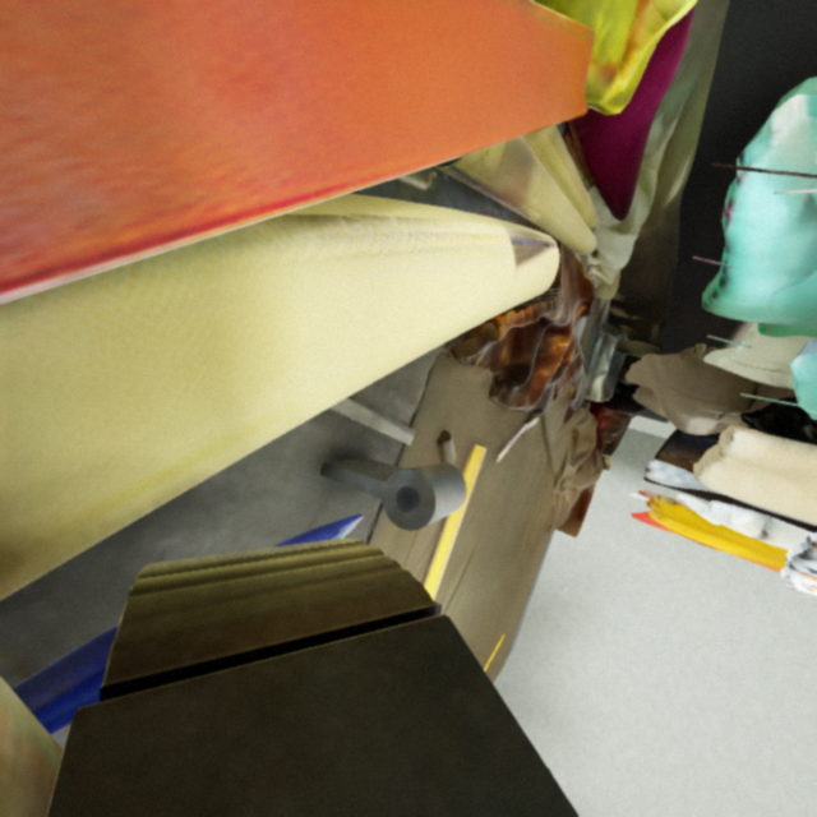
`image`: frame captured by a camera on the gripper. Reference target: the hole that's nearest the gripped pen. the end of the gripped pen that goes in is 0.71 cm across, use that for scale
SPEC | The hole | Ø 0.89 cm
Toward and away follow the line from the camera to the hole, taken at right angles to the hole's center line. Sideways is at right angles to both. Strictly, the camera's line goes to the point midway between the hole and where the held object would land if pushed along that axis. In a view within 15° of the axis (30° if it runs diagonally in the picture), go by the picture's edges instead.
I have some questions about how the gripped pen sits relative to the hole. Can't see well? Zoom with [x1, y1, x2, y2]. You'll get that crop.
[310, 440, 470, 600]
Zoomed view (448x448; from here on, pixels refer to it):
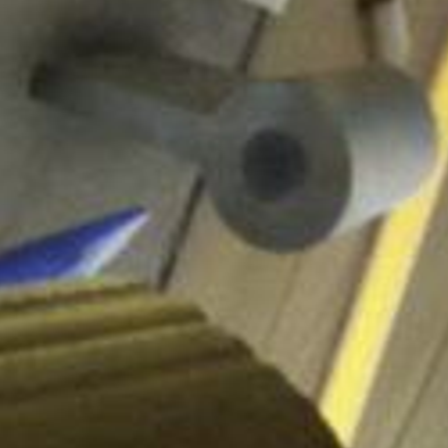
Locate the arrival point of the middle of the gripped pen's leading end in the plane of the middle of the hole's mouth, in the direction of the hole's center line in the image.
[273, 169]
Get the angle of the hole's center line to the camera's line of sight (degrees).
28.6
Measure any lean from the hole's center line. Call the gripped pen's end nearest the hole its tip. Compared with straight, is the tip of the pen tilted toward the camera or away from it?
The tip is tilted 8.5° toward the camera.
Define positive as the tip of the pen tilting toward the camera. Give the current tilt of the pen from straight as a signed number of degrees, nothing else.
8.5
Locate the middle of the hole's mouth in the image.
[274, 166]
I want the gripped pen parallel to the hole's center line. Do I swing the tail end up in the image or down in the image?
Up
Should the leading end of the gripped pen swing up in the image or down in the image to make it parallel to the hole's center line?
Down
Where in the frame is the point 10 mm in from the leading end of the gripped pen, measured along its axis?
[73, 253]
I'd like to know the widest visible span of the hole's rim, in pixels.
77
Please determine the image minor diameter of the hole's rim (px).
66
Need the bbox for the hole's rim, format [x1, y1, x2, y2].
[241, 128, 308, 204]
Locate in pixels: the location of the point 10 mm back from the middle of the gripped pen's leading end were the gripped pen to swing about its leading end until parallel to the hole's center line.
[80, 233]
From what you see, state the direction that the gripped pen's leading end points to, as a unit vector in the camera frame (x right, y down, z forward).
[0.52, -0.14, 0.84]
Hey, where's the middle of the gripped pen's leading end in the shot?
[143, 212]
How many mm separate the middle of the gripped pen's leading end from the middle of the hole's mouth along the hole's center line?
27.3 mm
